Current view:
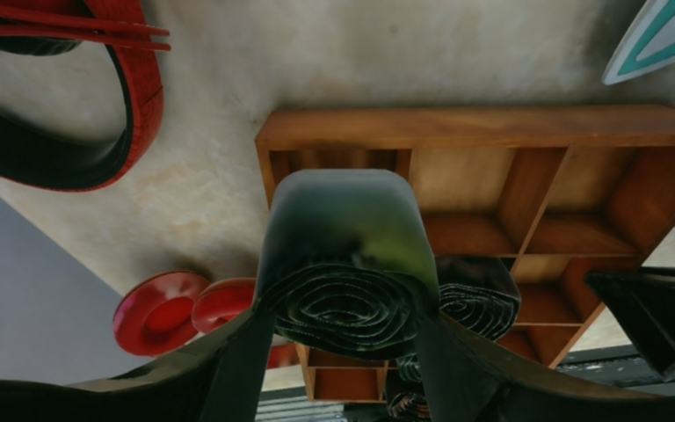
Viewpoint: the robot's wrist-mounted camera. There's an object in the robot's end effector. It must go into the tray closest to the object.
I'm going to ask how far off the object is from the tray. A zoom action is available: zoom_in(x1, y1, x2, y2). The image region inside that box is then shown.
zoom_in(190, 60, 490, 360)
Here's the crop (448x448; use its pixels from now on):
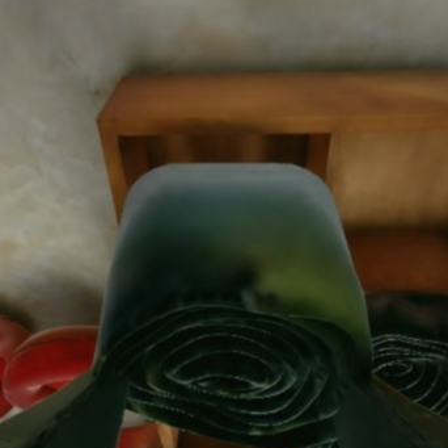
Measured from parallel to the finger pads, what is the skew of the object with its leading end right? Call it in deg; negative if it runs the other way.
1
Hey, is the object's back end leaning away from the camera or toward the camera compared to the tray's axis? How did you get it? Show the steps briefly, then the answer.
If it were straight, the object would be seen about 39° from end-on
It's seen about 44° from end-on
Its back end leans 44 - 39 = 5° away from the camera, so its leading end points toward the camera
Final answer: Away
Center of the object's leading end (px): [228, 244]
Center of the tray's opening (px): [225, 222]
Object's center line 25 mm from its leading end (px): [228, 293]
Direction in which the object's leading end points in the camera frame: [0.03, -0.67, 0.74]
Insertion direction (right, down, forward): [0.03, -0.60, 0.80]
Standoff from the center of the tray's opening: 16.4 mm
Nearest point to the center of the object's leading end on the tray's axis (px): [224, 246]
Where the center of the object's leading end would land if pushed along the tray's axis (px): [229, 220]
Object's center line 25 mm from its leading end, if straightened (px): [228, 289]
